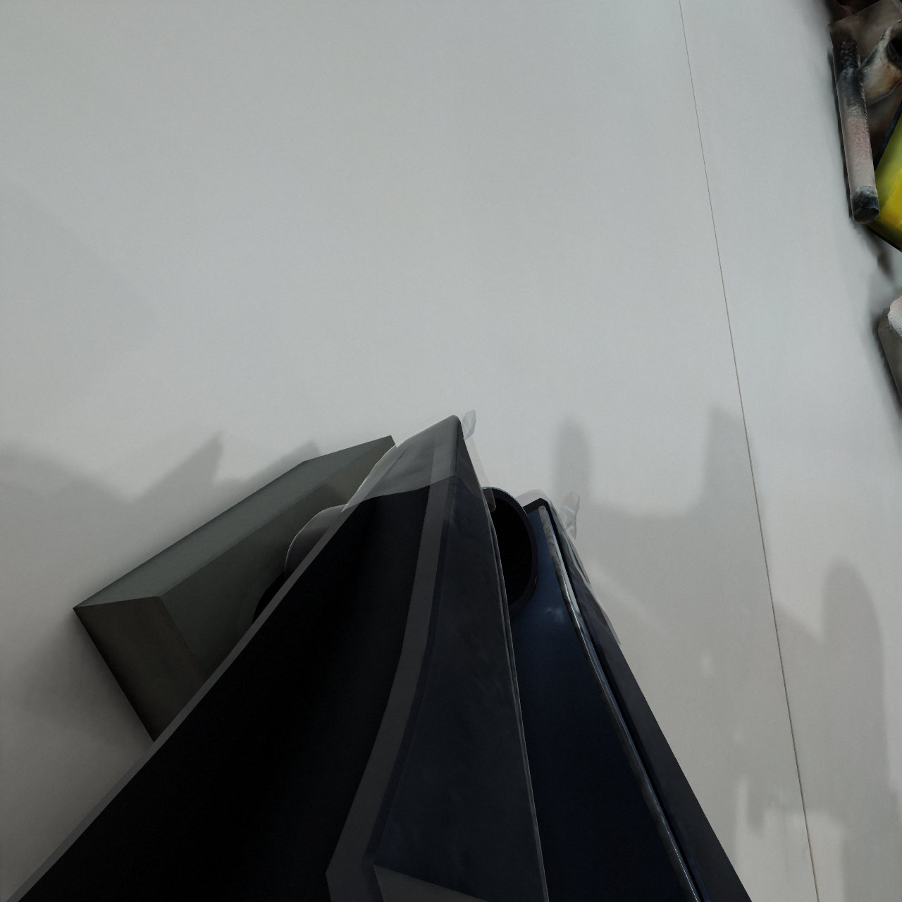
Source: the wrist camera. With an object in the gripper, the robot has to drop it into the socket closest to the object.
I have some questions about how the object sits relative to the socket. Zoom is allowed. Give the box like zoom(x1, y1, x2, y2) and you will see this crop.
zoom(190, 360, 640, 810)
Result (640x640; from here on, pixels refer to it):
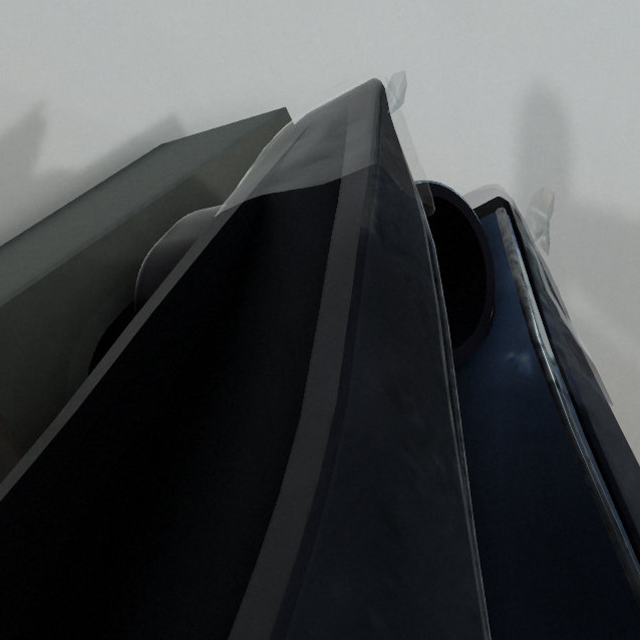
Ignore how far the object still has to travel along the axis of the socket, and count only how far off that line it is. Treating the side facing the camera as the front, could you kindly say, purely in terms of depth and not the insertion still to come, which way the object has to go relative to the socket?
Toward the back
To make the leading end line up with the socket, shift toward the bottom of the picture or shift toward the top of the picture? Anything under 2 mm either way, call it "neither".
down
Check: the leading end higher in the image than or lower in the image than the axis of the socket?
higher
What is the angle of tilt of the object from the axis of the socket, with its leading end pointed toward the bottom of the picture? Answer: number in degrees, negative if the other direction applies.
0
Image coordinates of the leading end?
(197, 296)
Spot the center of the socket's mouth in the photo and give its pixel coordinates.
(168, 381)
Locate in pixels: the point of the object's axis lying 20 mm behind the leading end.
(344, 276)
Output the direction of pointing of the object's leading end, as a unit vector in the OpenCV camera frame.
[-0.73, 0.18, 0.66]
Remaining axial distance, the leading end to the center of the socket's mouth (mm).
6.8 mm
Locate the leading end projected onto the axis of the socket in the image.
(211, 378)
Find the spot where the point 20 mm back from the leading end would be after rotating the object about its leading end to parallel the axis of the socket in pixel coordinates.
(344, 274)
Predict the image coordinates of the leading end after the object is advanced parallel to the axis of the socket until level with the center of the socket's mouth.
(155, 302)
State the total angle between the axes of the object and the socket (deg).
0
